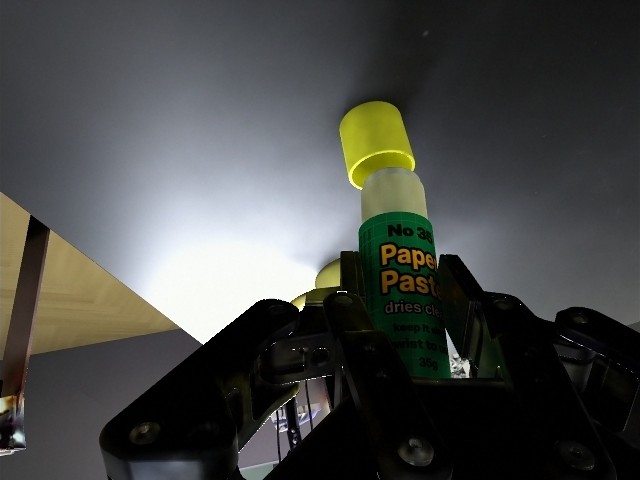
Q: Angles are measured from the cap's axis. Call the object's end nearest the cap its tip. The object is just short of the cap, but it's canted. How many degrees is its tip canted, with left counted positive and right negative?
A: -8.0°
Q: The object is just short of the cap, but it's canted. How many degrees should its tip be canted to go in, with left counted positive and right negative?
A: +8.0°
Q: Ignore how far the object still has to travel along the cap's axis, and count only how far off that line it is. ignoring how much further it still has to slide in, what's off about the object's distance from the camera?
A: it's too close
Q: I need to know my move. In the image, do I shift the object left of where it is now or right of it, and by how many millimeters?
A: Left of it, 3 mm
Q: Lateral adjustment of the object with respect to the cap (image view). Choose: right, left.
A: Left
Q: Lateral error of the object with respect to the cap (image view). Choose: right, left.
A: Right
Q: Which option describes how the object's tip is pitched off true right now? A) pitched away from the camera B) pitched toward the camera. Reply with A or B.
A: A
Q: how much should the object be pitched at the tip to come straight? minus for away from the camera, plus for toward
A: +6.2°
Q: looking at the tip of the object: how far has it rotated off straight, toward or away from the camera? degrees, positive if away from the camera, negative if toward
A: +6.2°
